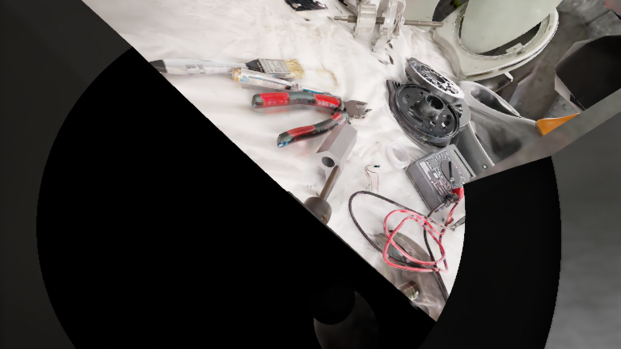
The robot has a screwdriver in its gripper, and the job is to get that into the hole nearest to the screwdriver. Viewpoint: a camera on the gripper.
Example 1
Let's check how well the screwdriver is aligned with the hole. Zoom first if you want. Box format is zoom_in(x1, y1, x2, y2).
zoom_in(280, 110, 380, 210)
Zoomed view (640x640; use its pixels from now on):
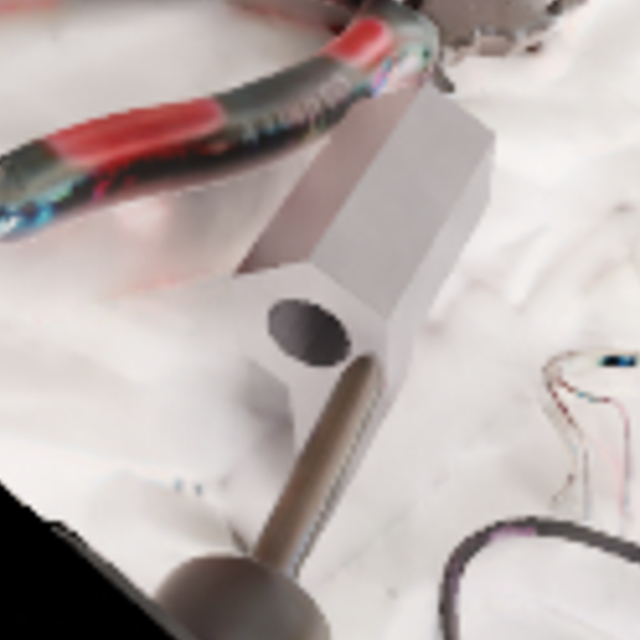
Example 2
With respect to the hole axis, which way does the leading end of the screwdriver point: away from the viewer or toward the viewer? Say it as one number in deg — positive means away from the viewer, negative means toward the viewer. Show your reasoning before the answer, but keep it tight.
If it were straight, the screwdriver would be seen about 47° from end-on
It's seen about 38° from end-on
Its rear end leans 47 - 38 = 9° toward the viewer, so its leading end points away from the viewer
Answer: 9
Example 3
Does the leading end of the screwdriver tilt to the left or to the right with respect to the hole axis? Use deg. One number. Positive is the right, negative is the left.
-1
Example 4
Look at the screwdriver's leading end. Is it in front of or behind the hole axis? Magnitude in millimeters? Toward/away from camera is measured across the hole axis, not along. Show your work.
Leading end at [375, 356], hole at [307, 333]
Gap along the axis ≈ 1.6 mm
Pushed straight in, it lands at [379, 349]
Its miss has a component of 23.5 px toward the viewer
Scale that way ≈ 5.04 px/mm
Offset = 23.5 / 5.04 = 4.7 mm
Answer: 4.7 mm in front
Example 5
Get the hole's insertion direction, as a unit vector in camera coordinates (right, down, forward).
[0.44, -0.66, 0.60]
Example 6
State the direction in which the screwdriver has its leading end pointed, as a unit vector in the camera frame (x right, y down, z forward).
[0.38, -0.58, 0.73]
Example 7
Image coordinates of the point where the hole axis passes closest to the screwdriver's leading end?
[303, 341]
